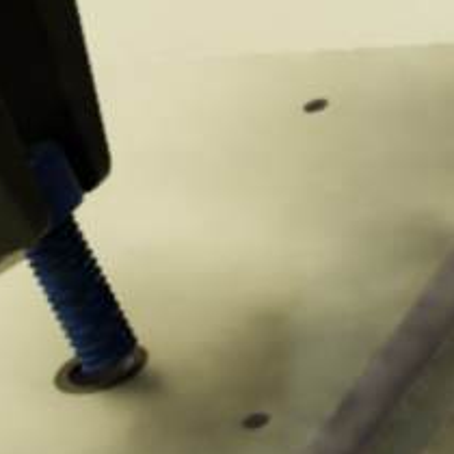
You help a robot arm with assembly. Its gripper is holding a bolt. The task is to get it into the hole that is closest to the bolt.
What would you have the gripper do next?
Tilt the bolt's top 8° to the right and 11° toward the viewer, pivoting on its leading end. Move the bolt 1.7 mm to the left and 3.8 mm away from the viewer. Then slide it straight in.
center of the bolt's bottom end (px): (111, 357)
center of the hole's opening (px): (100, 368)
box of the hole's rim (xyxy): [67, 350, 133, 386]
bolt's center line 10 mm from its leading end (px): (76, 289)
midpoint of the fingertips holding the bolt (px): (50, 217)
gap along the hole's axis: 2.8 mm
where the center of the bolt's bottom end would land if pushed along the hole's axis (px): (117, 376)
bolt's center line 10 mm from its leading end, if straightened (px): (88, 290)
